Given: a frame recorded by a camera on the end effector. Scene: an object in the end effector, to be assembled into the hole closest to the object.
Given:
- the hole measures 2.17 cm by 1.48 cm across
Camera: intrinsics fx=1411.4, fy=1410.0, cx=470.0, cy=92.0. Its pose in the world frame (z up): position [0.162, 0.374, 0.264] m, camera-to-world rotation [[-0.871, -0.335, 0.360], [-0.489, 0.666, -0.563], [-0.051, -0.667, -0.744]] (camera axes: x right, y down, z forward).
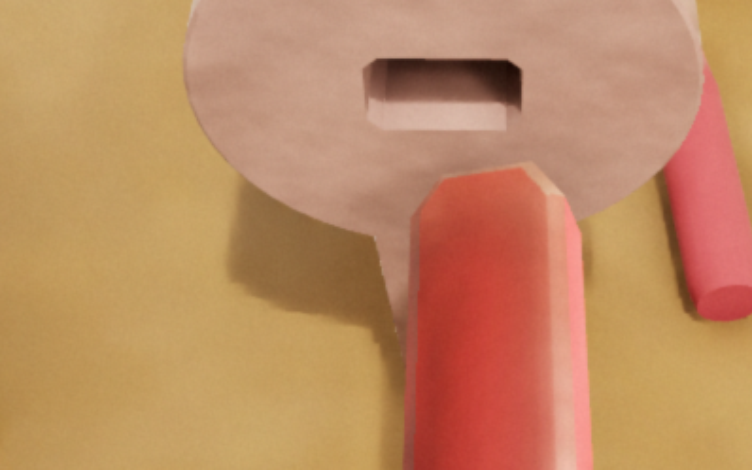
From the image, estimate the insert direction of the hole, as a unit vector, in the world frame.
[0.48, -0.88, 0.00]
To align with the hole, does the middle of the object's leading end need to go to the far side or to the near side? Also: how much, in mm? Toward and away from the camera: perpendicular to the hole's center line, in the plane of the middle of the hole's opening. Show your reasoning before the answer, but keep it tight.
Leading end at [496, 187], hole at [443, 95]
Gap along the axis ≈ 12.0 mm
Pushed straight in, it lands at [496, 119]
Its miss has a component of 23.4 px to the far side
Scale that way ≈ 4.72 px/mm
Offset = 23.4 / 4.72 = 5.0 mm
Answer: Near side, 5.0 mm
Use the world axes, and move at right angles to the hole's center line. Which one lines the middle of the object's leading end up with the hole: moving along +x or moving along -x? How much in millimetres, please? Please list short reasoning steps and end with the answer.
Move right ≈ -7.5 mm, along [-0.88, -0.48, -0.06]
Move to the far side ≈ -4.9 mm, along [0.06, 0.03, -1.00]
x: -7.5 × -0.88 + -4.9 × 0.06 = 6.3 mm
Answer: +x, 6.3 mm
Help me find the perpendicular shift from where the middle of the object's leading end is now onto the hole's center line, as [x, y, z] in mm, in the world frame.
[6.3, 3.4, 5.4]
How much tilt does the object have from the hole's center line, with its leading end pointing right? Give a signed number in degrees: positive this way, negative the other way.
0
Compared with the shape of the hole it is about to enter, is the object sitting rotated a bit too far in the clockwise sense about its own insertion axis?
No
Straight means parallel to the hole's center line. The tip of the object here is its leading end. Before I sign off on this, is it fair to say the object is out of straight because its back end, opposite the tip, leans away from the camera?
Yes
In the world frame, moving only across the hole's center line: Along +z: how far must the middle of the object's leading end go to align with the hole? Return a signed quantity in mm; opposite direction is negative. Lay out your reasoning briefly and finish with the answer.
Move right ≈ -7.5 mm, along [-0.88, -0.48, -0.06]
Move to the far side ≈ -4.9 mm, along [0.06, 0.03, -1.00]
z: -7.5 × -0.06 + -4.9 × -1.0 = 5.4 mm
Answer: 5.4
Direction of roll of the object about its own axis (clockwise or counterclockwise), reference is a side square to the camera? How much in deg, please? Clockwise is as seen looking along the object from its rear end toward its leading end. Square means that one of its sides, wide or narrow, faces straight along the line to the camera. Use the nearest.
Counterclockwise, 15°
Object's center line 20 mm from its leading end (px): [496, 320]
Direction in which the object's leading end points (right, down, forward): [0.01, -0.81, 0.59]
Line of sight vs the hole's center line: 48°
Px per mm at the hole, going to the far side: 4.8
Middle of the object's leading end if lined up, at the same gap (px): [440, 162]
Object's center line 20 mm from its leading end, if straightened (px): [495, 312]
